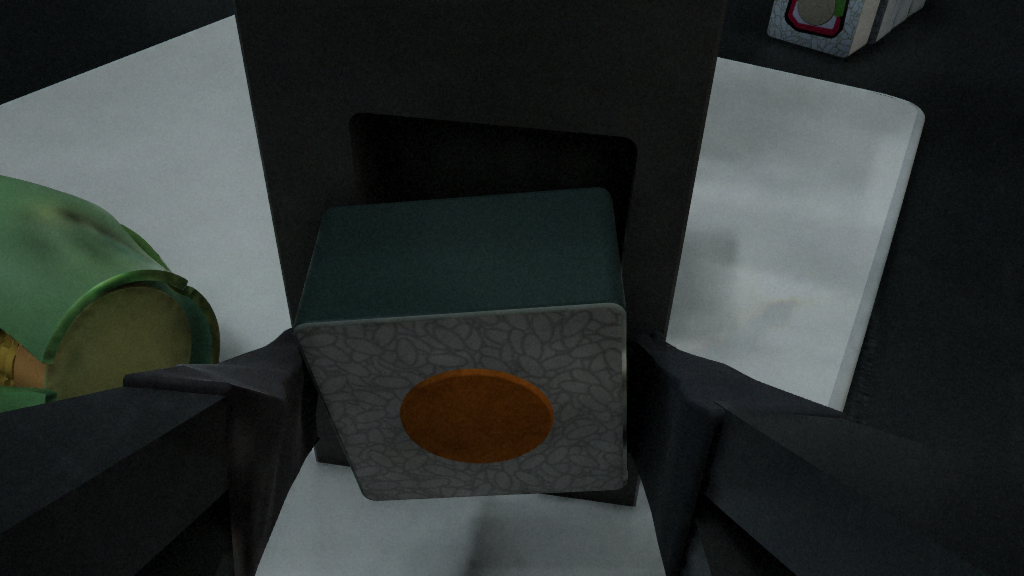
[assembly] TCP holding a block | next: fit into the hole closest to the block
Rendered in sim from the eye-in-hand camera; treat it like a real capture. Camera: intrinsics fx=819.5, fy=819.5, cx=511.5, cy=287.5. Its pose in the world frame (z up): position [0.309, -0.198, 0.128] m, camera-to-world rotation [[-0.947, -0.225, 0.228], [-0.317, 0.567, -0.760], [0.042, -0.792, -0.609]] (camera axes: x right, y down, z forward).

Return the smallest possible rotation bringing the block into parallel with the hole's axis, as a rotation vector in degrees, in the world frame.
[7, 1, -9]
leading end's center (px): (482, 292)
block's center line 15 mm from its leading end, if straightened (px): (460, 364)
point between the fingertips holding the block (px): (483, 373)

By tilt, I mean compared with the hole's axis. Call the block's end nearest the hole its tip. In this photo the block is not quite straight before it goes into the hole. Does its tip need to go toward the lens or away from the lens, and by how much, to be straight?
Away from the lens, 5°

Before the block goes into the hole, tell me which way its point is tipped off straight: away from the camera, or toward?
Toward

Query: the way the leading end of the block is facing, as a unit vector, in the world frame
[0.32, -0.94, 0.13]
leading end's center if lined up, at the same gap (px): (482, 269)
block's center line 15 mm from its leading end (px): (478, 375)

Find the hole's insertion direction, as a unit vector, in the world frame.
[0.17, -0.99, 0.00]

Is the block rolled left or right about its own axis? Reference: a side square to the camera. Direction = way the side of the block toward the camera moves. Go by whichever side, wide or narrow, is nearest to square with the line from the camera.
left
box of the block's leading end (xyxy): [321, 178, 614, 381]

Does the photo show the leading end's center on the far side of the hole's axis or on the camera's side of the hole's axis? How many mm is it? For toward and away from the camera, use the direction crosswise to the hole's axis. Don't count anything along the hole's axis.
4 mm to the far side

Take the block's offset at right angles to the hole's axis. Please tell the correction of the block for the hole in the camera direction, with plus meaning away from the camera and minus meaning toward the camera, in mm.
-4 mm

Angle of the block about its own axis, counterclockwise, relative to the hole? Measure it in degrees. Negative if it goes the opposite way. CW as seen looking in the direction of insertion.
7
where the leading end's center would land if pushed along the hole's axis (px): (489, 269)
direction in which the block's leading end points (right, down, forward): [0.01, -0.71, 0.71]
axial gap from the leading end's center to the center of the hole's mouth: 6 mm
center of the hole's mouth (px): (489, 246)

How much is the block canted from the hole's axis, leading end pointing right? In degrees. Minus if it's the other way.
-10

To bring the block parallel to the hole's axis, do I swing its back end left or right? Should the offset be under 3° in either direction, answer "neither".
left

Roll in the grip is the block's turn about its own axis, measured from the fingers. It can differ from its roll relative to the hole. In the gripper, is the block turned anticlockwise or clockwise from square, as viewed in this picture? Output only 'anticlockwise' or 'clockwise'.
anticlockwise

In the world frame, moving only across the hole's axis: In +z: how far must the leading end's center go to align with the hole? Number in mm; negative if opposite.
4
